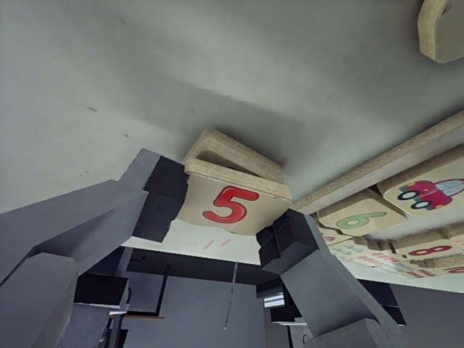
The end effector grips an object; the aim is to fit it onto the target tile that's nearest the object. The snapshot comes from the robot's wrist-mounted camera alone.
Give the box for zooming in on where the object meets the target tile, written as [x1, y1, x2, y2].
[80, 70, 310, 300]
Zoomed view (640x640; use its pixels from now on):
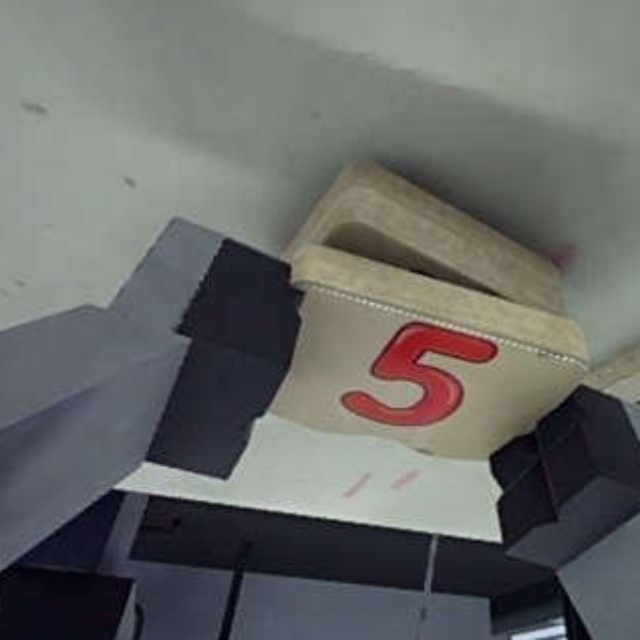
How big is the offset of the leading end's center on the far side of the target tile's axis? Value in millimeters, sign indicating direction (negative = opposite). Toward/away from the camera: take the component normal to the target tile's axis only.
0.0
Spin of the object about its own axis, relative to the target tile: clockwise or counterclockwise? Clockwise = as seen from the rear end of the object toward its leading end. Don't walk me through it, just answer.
counterclockwise
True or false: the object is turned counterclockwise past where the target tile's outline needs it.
True
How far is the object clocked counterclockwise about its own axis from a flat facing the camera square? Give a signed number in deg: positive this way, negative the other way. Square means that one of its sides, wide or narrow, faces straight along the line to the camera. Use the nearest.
-17
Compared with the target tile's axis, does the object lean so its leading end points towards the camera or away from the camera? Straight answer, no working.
away
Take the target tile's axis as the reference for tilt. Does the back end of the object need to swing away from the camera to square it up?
Yes
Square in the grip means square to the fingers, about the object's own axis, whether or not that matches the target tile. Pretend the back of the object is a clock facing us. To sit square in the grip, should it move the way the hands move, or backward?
It should move the way the hands move, 9°.
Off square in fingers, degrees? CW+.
-9°
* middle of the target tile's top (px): (410, 336)
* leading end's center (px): (413, 355)
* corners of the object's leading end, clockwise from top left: (299, 237), (591, 325), (489, 434), (262, 380)
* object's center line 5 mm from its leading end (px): (410, 387)
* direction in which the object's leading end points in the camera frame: [0.05, -0.70, 0.71]
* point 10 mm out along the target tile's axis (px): (406, 404)
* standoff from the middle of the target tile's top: 3.0 mm
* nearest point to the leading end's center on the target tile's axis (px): (409, 355)
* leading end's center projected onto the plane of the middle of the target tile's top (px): (414, 336)
